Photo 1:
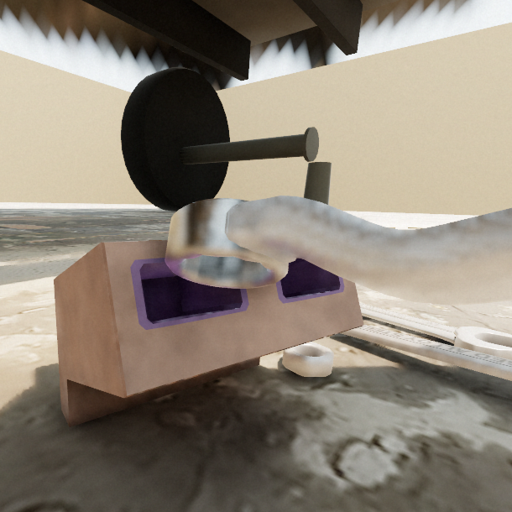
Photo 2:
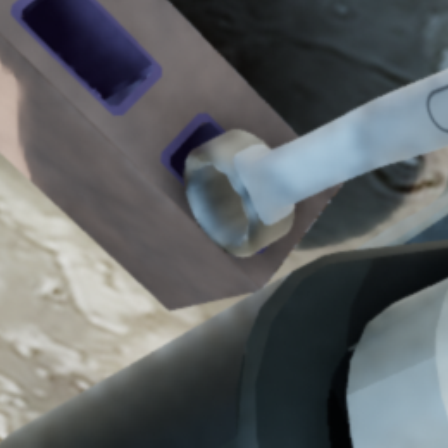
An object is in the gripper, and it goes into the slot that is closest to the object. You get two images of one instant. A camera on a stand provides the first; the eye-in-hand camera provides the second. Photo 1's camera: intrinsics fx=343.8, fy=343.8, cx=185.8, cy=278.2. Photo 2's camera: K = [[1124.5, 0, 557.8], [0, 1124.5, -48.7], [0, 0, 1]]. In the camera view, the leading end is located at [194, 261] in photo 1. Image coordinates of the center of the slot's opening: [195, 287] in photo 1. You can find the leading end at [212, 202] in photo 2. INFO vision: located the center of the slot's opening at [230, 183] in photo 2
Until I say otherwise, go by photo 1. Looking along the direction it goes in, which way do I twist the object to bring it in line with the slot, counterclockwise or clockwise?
Twist it 20° counterclockwise.
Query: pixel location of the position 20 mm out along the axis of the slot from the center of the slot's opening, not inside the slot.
[251, 273]
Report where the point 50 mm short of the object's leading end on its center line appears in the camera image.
[413, 179]
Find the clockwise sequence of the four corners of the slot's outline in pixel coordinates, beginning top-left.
[138, 263], [234, 256], [243, 307], [148, 325]
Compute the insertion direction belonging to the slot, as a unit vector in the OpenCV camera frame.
[-0.53, 0.16, 0.83]
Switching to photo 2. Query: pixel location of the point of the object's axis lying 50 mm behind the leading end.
[330, 161]
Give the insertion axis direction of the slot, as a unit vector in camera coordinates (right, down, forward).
[-0.66, 0.31, 0.68]
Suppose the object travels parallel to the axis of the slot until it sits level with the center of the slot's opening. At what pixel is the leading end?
[210, 202]
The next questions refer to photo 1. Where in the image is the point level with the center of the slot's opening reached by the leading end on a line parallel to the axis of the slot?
[192, 261]
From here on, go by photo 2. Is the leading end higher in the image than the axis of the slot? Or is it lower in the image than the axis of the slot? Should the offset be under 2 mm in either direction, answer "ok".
Lower
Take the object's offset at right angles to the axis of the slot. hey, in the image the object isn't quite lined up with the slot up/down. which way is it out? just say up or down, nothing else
down
